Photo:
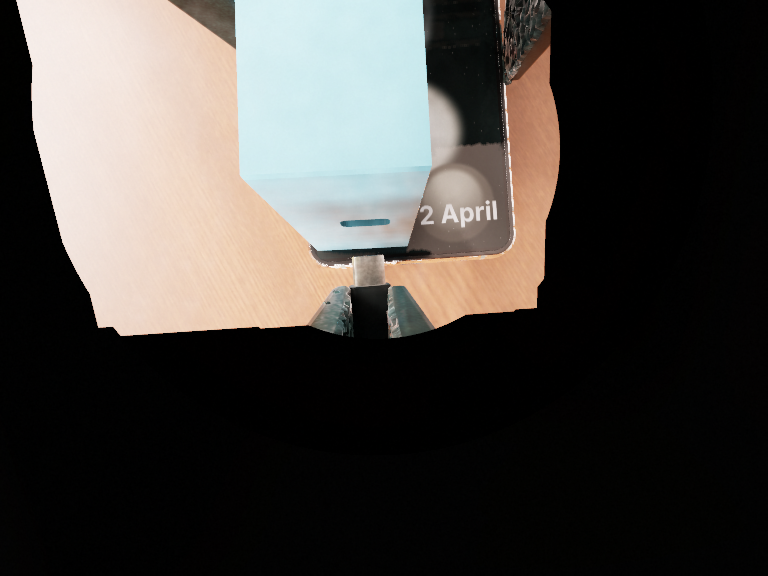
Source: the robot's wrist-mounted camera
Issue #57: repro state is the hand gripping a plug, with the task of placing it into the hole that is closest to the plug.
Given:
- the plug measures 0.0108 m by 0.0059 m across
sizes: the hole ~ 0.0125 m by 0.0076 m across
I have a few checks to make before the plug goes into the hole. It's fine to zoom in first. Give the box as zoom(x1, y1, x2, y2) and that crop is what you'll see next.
zoom(240, 150, 450, 360)
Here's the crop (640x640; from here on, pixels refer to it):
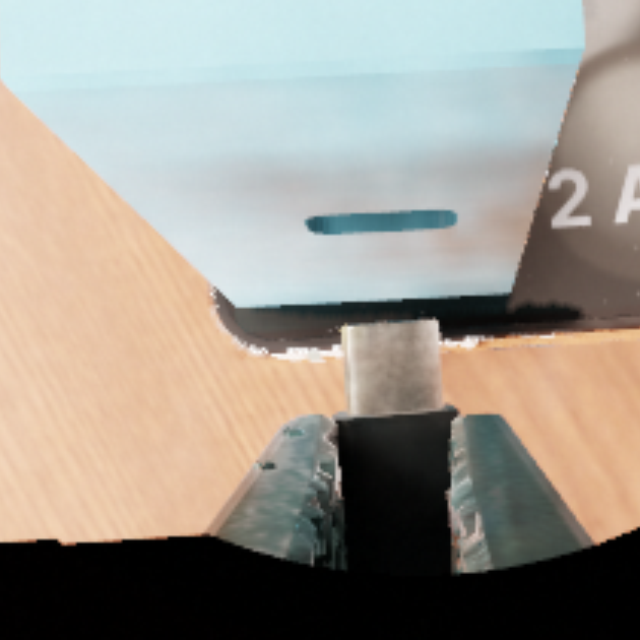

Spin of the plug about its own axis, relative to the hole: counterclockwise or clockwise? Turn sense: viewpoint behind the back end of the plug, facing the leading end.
Clockwise

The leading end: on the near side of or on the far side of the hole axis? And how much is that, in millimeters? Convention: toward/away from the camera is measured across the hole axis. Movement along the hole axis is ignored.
Far side, 2.0 mm

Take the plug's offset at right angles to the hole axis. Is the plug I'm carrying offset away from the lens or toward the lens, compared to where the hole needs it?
It's offset away from the lens.

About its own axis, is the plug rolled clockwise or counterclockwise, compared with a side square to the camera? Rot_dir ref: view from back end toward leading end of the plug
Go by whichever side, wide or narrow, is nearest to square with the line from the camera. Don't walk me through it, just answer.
Clockwise

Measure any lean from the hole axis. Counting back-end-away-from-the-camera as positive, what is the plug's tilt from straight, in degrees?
12.1 degrees

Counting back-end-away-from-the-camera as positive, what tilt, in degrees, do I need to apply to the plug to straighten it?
-12.1 degrees

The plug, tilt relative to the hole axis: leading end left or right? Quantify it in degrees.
Left, 1.0°

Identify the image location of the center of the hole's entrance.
[381, 222]

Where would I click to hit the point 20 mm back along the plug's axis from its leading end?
[404, 555]

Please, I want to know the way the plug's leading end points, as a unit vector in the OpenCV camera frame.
[-0.06, -0.99, -0.15]

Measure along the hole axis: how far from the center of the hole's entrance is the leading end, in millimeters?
8.0 mm

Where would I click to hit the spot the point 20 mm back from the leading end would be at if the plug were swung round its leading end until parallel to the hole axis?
[401, 562]

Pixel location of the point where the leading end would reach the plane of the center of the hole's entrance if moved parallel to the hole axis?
[385, 227]
